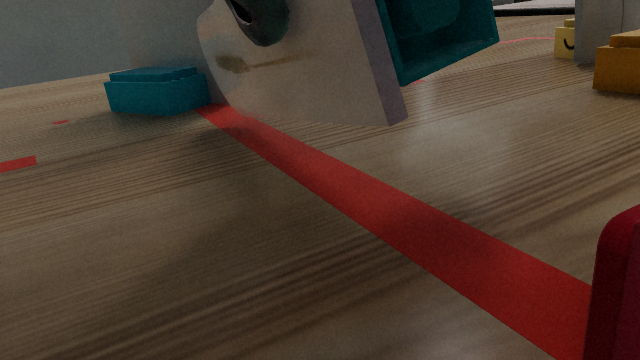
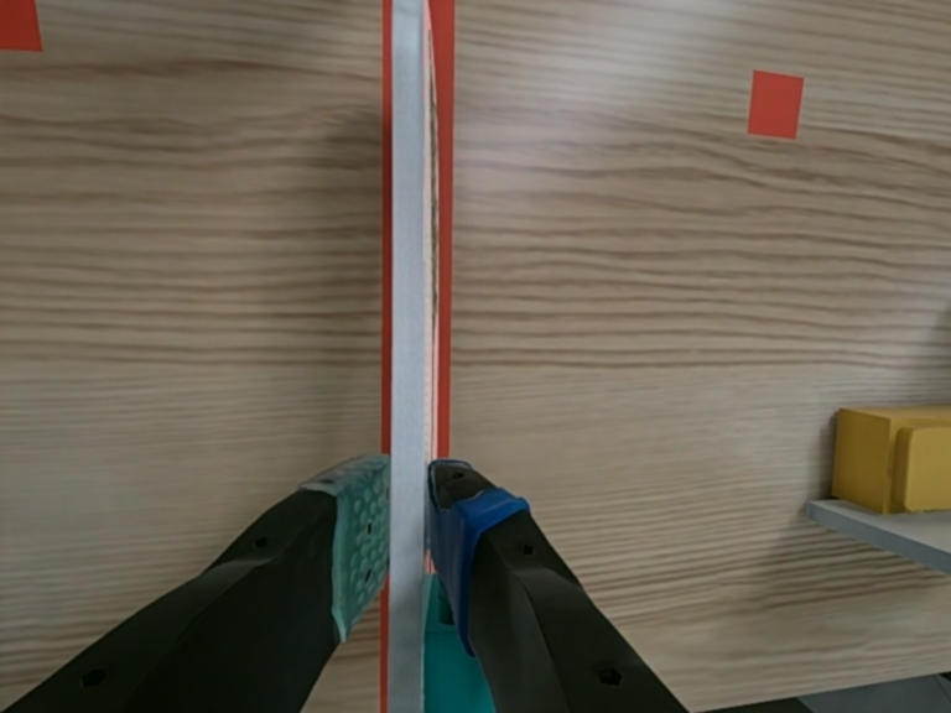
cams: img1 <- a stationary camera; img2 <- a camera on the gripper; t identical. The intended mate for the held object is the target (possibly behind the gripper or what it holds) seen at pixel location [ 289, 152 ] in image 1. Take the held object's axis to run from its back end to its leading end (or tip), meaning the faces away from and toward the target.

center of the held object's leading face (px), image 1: [286, 118]
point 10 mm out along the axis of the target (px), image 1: [285, 128]
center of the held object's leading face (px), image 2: [426, 346]
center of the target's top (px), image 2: [416, 344]
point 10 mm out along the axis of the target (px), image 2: [420, 346]
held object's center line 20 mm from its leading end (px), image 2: [421, 340]
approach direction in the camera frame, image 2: [-0.22, -0.09, 0.97]
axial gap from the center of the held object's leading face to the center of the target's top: 13.4 mm
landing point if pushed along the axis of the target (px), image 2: [420, 343]
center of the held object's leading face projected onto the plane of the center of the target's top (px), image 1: [291, 152]
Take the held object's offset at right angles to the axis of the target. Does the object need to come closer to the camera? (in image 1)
Yes.
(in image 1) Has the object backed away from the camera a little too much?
Yes
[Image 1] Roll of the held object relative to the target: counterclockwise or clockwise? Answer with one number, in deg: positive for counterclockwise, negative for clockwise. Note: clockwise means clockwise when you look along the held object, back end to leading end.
-0.1
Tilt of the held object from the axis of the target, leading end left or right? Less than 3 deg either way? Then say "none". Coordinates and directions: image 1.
right
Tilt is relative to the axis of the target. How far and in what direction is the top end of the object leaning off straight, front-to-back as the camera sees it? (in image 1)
3.4° away from the camera
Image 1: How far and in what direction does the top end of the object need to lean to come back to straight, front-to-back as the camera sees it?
3.4° toward the camera
